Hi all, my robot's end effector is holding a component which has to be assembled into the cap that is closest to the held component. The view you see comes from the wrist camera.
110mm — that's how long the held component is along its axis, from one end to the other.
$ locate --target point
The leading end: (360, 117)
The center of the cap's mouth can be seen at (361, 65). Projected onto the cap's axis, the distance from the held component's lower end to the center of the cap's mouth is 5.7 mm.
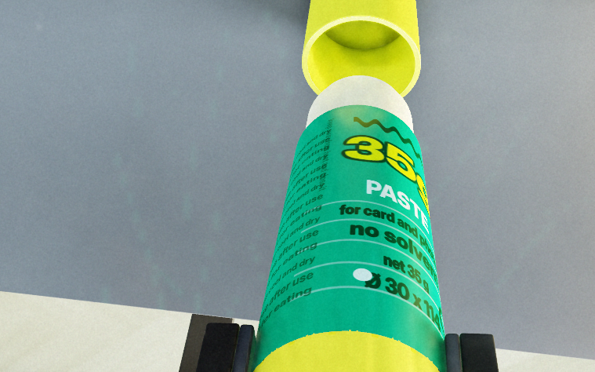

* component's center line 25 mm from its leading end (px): (358, 165)
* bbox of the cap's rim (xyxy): [307, 20, 414, 106]
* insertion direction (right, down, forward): [0.03, -0.66, 0.75]
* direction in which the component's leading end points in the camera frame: [0.03, -0.44, 0.90]
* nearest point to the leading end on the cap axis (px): (360, 79)
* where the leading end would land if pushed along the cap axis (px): (360, 103)
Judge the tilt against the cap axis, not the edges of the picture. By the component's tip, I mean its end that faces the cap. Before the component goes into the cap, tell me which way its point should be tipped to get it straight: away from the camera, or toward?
Toward
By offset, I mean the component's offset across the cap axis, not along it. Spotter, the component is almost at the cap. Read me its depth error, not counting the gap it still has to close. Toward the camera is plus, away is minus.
-13 mm
